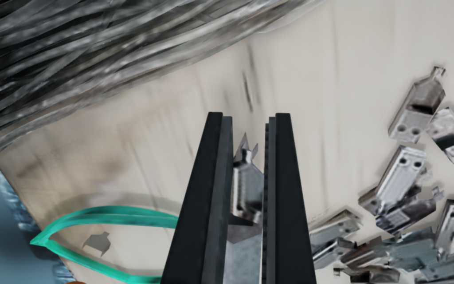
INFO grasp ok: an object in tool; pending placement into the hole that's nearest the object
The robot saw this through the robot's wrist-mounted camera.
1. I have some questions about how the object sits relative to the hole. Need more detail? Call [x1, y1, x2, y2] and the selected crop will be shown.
[190, 120, 320, 250]
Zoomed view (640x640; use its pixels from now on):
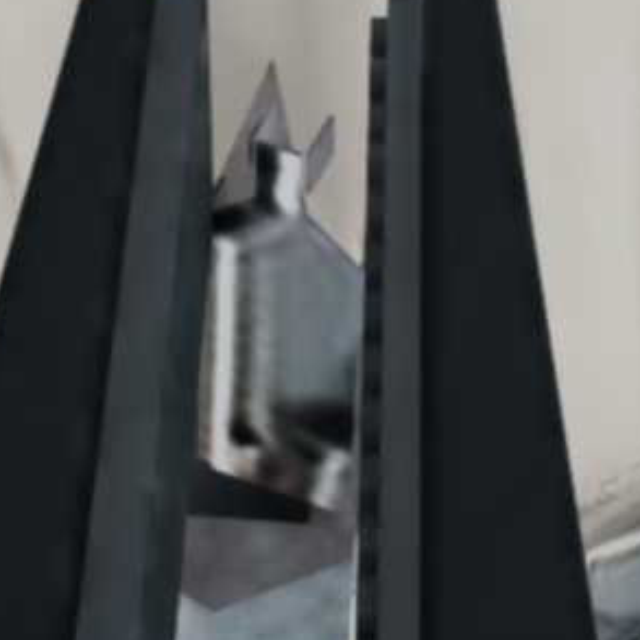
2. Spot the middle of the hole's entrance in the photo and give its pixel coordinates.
(226, 490)
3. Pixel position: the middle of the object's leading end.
(285, 468)
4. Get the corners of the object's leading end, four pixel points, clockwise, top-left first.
(223, 421), (372, 472), (349, 517), (198, 464)
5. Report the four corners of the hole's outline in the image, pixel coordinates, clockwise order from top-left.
(145, 457), (313, 468), (309, 524), (138, 511)
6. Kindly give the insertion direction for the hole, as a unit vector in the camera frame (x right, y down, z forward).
[0.01, 0.73, 0.69]
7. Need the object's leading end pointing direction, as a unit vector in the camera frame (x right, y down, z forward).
[0.02, 0.73, 0.68]
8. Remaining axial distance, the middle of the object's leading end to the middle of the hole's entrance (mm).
3 mm
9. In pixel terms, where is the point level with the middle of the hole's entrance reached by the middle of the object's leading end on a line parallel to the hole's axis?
(284, 491)
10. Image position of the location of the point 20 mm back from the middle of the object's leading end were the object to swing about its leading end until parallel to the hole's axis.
(290, 285)
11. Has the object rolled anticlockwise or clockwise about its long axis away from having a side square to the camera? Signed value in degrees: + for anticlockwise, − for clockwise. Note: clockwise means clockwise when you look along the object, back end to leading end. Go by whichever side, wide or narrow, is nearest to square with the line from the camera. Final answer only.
-22.1
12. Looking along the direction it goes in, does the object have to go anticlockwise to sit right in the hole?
Yes
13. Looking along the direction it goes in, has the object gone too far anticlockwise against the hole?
No
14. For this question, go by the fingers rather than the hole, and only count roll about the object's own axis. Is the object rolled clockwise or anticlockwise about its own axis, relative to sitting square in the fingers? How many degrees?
20.7° clockwise
